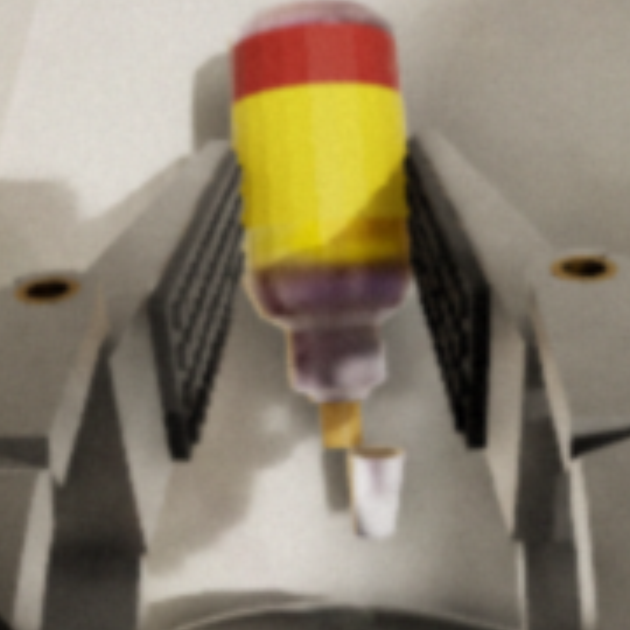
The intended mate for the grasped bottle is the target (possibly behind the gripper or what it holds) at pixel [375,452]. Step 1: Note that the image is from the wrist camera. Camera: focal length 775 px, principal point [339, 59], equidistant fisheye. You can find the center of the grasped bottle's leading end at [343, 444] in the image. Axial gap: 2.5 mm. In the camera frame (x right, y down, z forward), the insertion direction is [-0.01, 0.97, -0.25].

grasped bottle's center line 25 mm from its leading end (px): [332, 311]
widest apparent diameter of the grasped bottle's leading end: 41 px
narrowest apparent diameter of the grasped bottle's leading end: 8 px
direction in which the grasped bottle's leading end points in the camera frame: [0.08, 0.95, -0.29]
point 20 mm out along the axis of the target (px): [377, 349]
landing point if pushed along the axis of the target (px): [343, 456]
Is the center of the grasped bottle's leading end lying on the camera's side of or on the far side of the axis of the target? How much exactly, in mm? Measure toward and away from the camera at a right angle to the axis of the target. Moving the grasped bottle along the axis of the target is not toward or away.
Can't tell exactly from this view: somewhere between 11.0 mm to the camera's side and 1.0 mm to the far side. I'd look again from closer, or from another side.
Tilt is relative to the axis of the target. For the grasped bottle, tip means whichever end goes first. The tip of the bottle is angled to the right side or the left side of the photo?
It is angled to the right side.
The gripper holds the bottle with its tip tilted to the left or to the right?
The tip is tilted to the right.
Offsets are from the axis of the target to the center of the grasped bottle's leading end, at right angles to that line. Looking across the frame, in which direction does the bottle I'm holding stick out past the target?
To the left.
